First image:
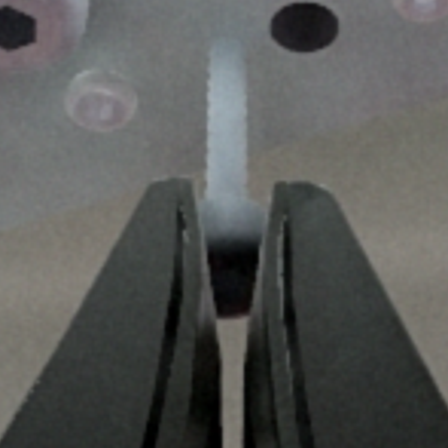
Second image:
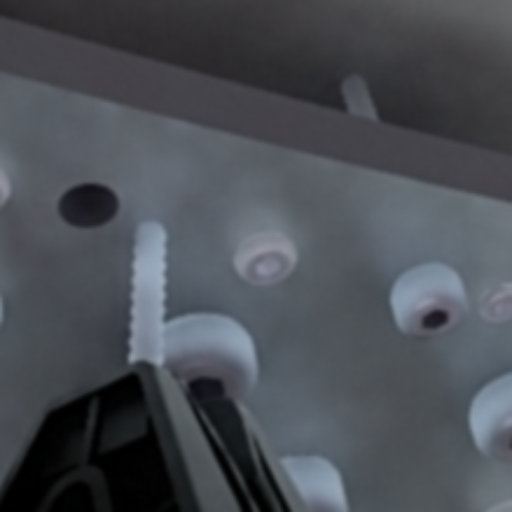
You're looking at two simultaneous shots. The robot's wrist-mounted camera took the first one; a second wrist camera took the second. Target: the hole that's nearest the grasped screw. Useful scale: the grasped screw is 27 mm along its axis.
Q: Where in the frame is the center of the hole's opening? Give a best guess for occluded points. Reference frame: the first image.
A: (304,27)

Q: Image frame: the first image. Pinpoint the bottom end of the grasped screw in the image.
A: (227,48)

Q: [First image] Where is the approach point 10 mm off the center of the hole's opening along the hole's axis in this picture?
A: (308,114)

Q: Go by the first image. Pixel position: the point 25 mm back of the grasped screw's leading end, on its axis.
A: (226,260)

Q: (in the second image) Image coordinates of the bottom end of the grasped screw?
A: (150,229)

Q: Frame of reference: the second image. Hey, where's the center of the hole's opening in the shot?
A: (88,206)

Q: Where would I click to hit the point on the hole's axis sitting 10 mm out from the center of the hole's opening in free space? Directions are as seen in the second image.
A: (95,276)

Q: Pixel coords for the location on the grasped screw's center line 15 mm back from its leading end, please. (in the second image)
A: (146,347)

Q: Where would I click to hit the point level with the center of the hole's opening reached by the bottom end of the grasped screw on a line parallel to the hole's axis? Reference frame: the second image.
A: (150,227)

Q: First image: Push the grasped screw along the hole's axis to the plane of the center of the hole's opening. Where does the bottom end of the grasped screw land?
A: (227,45)

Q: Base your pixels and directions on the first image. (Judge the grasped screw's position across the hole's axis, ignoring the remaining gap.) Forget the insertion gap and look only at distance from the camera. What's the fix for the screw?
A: Move it toward the camera.

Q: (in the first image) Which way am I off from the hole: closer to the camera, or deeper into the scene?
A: Deeper into the scene.

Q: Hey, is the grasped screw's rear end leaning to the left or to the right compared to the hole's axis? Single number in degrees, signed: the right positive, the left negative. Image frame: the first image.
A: 1

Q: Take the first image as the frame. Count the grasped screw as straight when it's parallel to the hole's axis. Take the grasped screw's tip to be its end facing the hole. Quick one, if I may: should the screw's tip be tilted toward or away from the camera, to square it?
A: Toward

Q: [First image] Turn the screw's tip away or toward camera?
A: toward

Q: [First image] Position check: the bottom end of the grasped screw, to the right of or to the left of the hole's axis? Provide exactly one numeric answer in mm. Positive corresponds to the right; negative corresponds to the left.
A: -6.9

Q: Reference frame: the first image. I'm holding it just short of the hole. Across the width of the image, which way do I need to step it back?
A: To the right.
